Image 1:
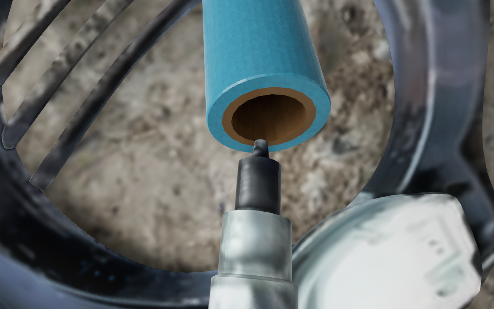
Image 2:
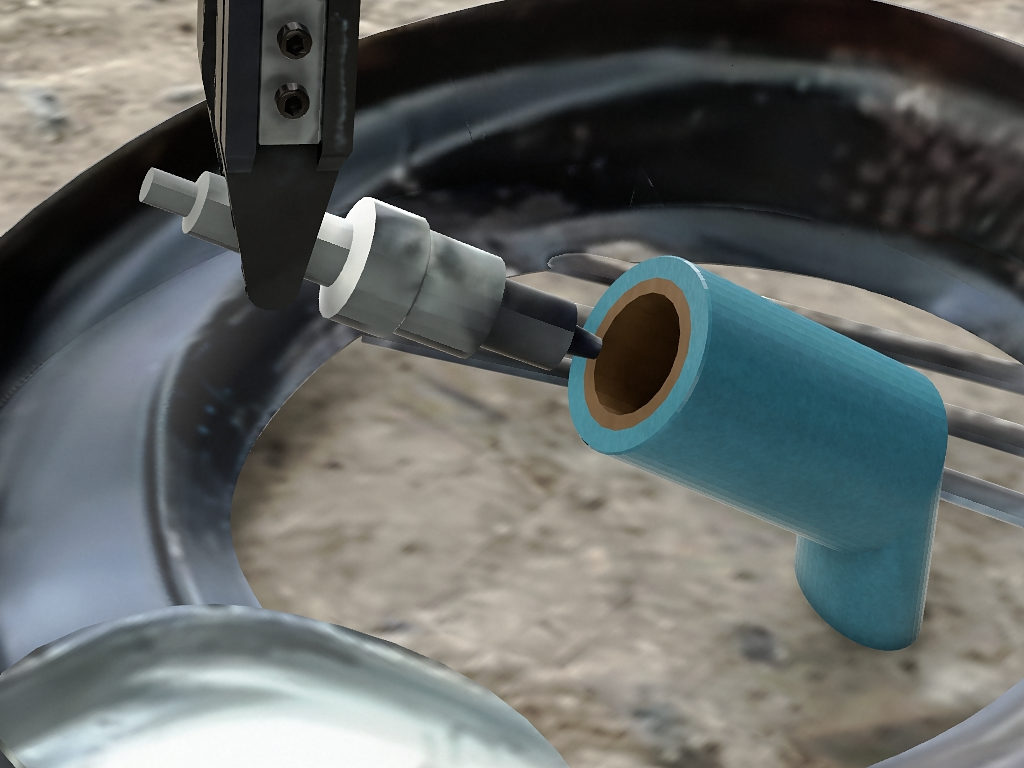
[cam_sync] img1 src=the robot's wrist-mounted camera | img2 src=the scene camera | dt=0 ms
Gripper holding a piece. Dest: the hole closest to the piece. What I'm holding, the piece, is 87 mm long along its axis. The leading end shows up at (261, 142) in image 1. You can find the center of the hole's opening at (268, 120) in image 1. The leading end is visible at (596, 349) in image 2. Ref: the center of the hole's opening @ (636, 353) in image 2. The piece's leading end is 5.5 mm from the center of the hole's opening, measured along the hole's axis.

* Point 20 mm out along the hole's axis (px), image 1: (278, 179)
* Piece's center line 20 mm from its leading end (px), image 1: (258, 207)
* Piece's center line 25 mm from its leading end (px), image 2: (473, 303)
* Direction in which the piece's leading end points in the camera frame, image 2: [0.86, 0.31, 0.40]
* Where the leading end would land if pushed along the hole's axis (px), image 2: (620, 359)
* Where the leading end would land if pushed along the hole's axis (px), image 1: (259, 127)

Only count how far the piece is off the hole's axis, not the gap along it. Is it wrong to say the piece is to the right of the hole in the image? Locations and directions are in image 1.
Yes

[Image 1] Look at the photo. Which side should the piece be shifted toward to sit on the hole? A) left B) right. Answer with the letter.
B

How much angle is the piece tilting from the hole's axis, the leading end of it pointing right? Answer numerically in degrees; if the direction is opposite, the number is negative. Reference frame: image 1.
9

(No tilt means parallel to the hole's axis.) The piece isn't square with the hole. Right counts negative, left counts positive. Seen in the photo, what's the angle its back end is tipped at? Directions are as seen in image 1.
9°

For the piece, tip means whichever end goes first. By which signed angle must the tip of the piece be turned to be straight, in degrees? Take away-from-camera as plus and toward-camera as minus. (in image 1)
+5°

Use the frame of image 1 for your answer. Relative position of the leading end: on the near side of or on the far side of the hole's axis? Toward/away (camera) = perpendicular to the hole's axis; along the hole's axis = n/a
Far side

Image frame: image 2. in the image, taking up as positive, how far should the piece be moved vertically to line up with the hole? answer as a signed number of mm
+2.1 mm

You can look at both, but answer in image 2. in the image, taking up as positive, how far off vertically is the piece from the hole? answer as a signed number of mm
-2.1 mm
